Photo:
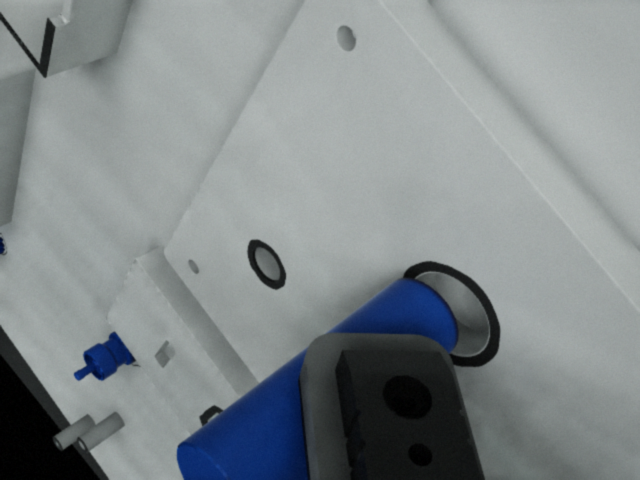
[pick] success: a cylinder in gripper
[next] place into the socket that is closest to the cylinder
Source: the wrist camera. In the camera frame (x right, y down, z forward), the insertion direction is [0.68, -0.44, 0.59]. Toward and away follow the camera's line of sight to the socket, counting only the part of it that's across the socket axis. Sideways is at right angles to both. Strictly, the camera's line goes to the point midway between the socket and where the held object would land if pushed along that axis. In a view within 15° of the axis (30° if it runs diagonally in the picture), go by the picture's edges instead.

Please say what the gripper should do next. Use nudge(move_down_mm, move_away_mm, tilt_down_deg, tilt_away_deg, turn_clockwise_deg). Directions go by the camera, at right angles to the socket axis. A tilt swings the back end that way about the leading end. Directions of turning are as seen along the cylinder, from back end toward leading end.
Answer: nudge(2.7, -1.9, 0, 0, 0)
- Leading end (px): x=422, y=315
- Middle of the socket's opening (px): x=447, y=315
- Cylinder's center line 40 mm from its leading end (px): x=259, y=452
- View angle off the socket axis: 50 degrees
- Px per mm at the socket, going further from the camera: 3.6
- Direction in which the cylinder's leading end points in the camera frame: [0.68, -0.44, 0.59]
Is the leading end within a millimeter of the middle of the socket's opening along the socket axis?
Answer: No
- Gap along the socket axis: 3.0 mm
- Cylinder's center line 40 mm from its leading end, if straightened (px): x=259, y=453
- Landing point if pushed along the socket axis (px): x=432, y=307
